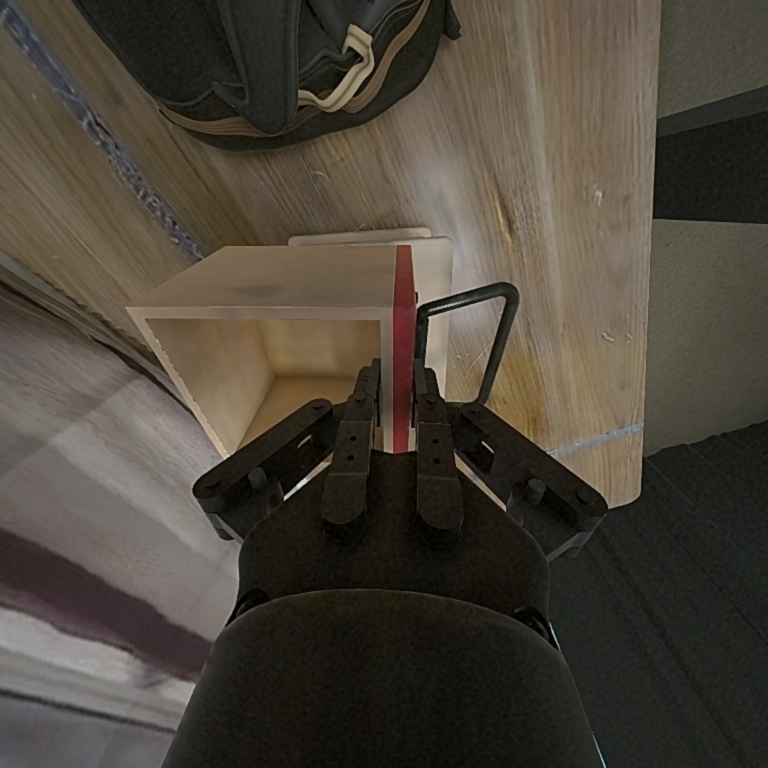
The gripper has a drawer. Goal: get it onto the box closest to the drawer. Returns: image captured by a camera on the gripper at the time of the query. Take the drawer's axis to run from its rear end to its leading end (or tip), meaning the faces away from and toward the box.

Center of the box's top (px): [362, 339]
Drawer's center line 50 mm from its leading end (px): [313, 363]
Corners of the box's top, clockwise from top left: [248, 251], [454, 236], [444, 403], [295, 413]
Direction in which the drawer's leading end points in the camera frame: [0.05, -0.65, 0.76]
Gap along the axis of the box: 18.1 mm
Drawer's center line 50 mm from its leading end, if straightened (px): [318, 352]
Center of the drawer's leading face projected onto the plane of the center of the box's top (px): [332, 316]

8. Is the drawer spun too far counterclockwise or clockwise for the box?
Clockwise

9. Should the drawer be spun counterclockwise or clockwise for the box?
Counterclockwise

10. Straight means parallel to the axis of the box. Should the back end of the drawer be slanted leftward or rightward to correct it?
It should be slanted rightward.

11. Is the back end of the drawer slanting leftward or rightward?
It slants leftward.

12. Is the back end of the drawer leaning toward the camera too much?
No

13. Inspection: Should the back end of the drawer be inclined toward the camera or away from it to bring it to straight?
The back end should be inclined 9° toward the camera.

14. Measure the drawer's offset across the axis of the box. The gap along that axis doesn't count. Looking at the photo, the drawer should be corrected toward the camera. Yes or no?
No

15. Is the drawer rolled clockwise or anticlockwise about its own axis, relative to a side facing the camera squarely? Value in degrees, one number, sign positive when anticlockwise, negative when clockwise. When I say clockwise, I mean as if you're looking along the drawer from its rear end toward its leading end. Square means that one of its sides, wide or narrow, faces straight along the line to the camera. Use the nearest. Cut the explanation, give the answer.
+27

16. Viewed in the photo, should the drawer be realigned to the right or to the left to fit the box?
Right

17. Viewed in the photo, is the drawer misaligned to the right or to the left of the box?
Left
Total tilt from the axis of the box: 10 degrees
